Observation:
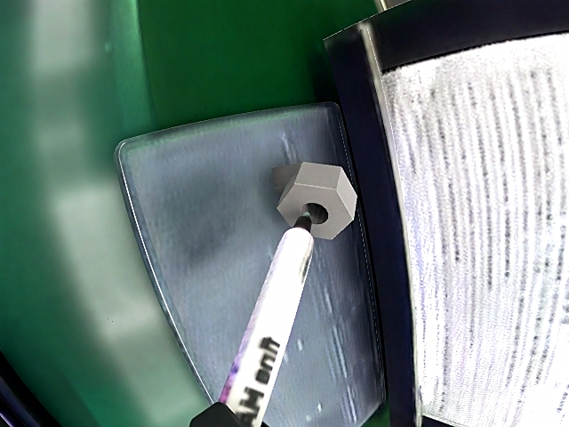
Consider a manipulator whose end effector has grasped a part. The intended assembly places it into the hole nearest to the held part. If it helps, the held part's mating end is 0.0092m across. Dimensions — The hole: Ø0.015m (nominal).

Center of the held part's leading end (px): [307, 213]
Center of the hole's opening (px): [314, 213]
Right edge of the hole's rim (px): [328, 218]
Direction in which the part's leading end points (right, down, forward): [0.27, -0.67, 0.70]

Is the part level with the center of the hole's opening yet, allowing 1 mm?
Yes
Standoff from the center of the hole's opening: 0.1 mm
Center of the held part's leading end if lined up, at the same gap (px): [314, 214]

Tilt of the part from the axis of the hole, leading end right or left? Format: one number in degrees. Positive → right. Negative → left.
0

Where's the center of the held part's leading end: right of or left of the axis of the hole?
Left

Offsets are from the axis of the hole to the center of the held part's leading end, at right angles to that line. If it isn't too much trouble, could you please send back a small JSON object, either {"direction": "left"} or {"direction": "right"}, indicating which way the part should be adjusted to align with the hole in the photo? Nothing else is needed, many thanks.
{"direction": "right"}
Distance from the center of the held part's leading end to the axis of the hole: 3.7 mm
